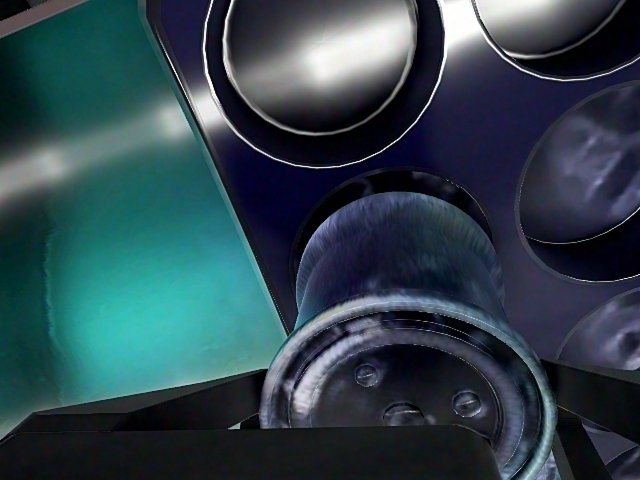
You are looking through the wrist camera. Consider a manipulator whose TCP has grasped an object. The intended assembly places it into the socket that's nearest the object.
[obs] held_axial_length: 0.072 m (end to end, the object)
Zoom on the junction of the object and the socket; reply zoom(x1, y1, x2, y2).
zoom(170, 70, 560, 460)
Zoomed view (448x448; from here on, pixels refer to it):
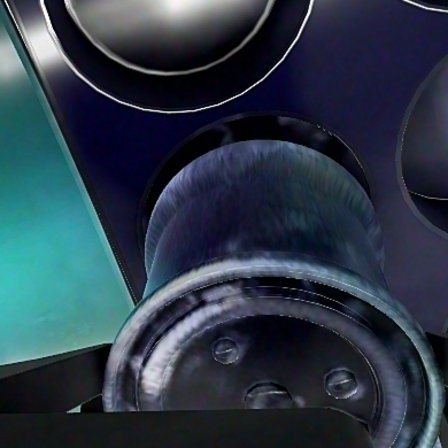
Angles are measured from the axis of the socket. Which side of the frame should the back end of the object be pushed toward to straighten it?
Right
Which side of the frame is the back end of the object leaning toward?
Left
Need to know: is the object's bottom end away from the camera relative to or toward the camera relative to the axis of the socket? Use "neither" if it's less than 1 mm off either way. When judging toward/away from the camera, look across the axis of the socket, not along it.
Away
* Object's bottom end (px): (261, 244)
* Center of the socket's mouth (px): (257, 224)
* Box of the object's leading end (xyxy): [149, 138, 377, 335]
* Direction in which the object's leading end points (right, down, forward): [0.10, -0.43, 0.90]
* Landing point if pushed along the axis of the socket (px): (257, 234)
